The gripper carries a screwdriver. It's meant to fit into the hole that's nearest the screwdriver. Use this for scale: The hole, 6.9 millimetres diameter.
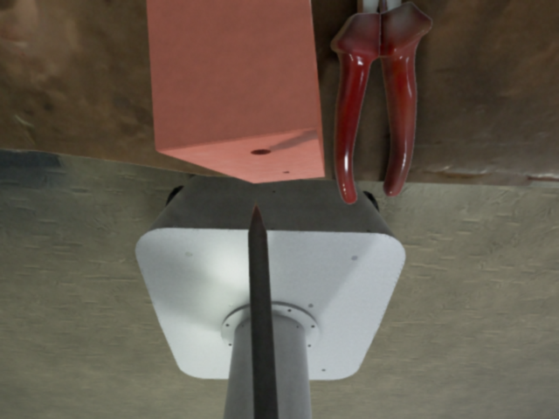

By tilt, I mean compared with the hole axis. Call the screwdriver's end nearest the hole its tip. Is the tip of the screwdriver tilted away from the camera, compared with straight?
Yes
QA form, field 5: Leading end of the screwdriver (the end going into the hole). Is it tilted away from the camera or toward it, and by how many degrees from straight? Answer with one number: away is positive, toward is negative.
21.8°
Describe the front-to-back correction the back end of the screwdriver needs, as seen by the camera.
Leaning away from the camera
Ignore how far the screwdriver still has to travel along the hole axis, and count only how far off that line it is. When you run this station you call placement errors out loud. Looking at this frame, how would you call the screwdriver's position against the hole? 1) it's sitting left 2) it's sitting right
1
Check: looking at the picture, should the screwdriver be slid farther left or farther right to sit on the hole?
Farther right
